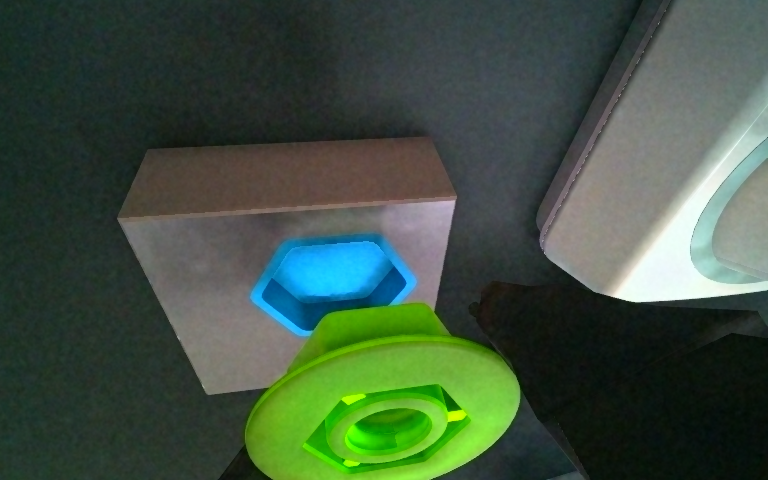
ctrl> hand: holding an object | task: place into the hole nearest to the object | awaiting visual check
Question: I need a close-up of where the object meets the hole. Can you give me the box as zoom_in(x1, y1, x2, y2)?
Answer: zoom_in(130, 60, 550, 480)
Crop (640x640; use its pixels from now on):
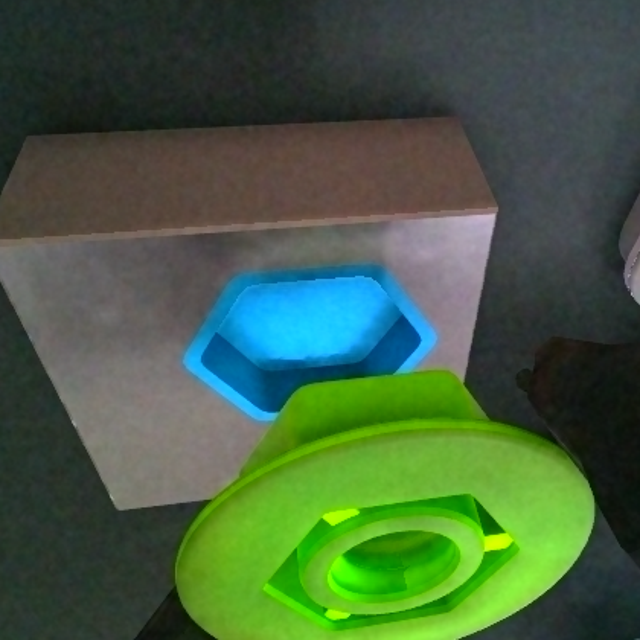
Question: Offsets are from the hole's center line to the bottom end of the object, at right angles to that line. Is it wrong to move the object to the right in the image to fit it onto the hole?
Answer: Yes
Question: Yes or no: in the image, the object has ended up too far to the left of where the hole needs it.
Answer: No
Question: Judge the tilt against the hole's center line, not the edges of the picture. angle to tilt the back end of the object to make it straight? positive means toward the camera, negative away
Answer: -6°
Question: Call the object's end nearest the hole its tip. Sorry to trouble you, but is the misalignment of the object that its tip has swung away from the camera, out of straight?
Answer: Yes
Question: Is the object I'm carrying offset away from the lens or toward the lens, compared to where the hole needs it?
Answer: It's offset toward the lens.
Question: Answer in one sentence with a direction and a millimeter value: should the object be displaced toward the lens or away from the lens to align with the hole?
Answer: It should be displaced 5.1 mm away from the lens.
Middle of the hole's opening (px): (313, 350)
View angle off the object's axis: 54 deg
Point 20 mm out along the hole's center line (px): (327, 496)
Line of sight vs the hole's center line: 50 deg
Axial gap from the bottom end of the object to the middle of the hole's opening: 19.1 mm
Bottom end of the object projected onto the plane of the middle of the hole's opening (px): (352, 318)
